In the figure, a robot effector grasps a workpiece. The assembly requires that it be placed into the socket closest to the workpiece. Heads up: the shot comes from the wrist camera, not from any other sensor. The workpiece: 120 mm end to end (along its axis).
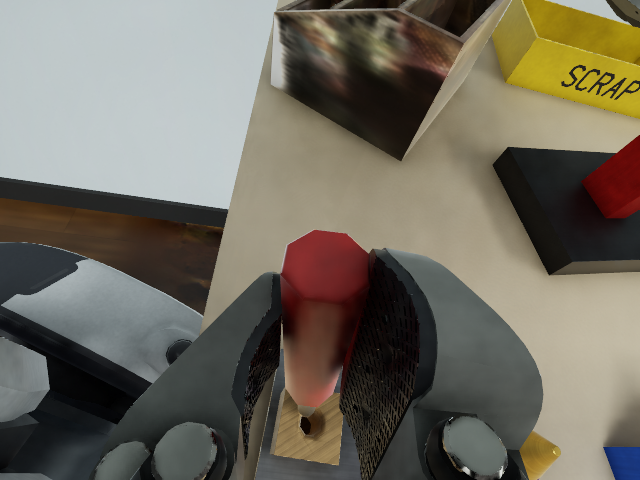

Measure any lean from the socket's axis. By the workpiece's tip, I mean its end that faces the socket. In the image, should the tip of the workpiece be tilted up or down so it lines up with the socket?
up

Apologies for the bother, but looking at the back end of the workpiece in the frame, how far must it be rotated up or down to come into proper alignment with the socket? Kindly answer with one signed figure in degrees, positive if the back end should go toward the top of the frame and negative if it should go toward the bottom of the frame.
-7°

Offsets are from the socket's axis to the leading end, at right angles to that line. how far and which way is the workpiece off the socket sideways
2.9 mm left

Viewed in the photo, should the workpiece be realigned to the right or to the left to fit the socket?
Right

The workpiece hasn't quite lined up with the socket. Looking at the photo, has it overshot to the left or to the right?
It has overshot to the left.

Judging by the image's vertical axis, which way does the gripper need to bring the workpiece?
Down

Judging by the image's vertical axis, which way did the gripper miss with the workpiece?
Up

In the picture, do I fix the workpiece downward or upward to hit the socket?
Fix it downward in the picture.

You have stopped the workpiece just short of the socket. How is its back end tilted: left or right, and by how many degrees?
Left, 7°

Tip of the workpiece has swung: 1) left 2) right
2

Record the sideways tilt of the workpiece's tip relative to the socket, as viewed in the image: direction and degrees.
Right, 7°
